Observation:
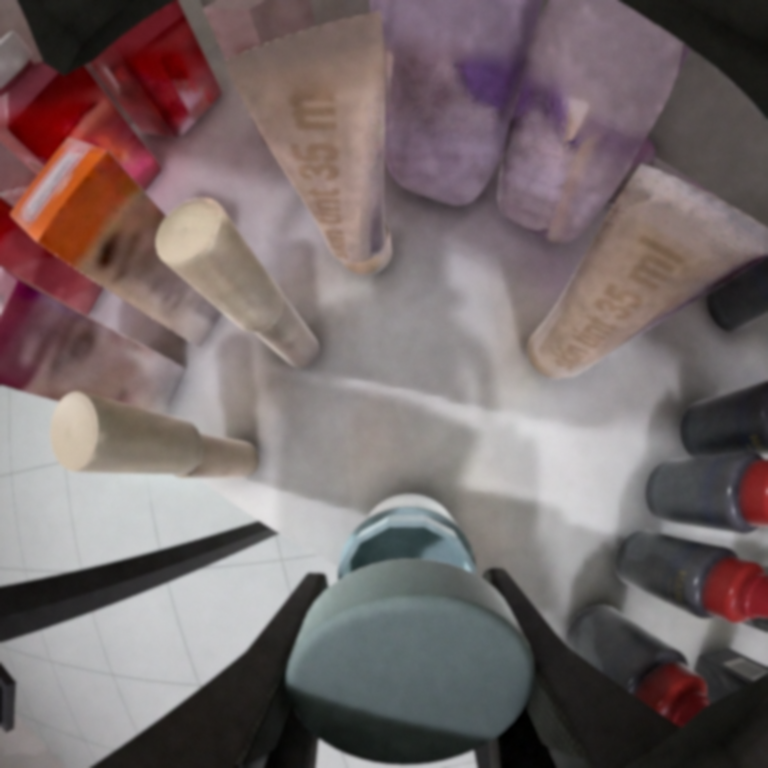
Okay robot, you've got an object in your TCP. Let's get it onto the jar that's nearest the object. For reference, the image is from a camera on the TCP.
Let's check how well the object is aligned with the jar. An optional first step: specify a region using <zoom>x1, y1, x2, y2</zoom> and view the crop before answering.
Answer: <zoom>140, 350, 540, 750</zoom>
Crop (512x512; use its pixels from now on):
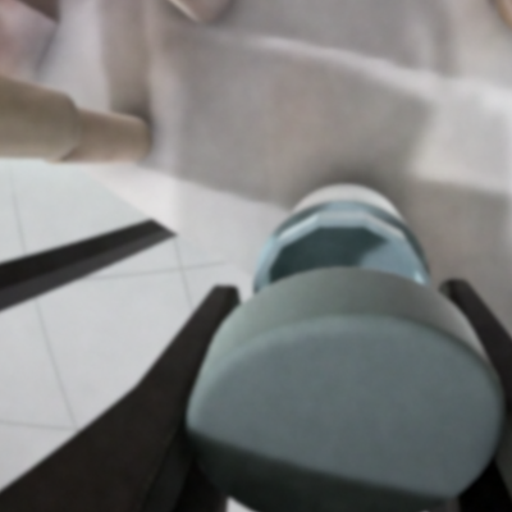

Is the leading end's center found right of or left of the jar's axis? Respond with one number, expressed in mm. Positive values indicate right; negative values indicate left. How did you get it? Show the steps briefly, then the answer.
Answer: Leading end at (343, 380), jar at (341, 304)
Gap along the axis ≈ 24.2 mm
Pushed straight on, it lands at (345, 329)
Its miss has a component of 5.3 px right
Scale that way ≈ 5.06 px/mm
Offset = 5.3 / 5.06 = 1.0 mm
So: 1.0

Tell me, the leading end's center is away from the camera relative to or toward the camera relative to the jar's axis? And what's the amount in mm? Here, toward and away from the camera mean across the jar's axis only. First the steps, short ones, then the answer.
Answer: Leading end at (343, 380), jar at (341, 304)
Gap along the axis ≈ 24.2 mm
Pushed straight on, it lands at (345, 329)
Its miss has a component of 25.0 px away from the camera
Scale that way ≈ 4.57 px/mm
Offset = 25.0 / 4.57 = 5.5 mm
So: 5.5 mm away

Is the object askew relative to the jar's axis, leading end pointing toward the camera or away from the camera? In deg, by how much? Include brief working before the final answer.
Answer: If it were straight, the object would be seen about 26° from end-on
It's seen about 37° from end-on
Its tail end leans 37 - 26 = 11° away from the camera, so its leading end points toward the camera
So: 11° toward

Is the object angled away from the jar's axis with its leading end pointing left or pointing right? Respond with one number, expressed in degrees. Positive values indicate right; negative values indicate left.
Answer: -3

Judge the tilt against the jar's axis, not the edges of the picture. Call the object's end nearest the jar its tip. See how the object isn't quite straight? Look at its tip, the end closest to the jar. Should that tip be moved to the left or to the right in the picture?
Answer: Right
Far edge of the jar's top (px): (337, 383)
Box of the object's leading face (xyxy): [208, 263, 476, 468]
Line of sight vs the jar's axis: 18°
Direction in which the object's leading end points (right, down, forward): [0.02, 0.02, 1.00]
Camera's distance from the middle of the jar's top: 10.4 cm
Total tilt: 11°
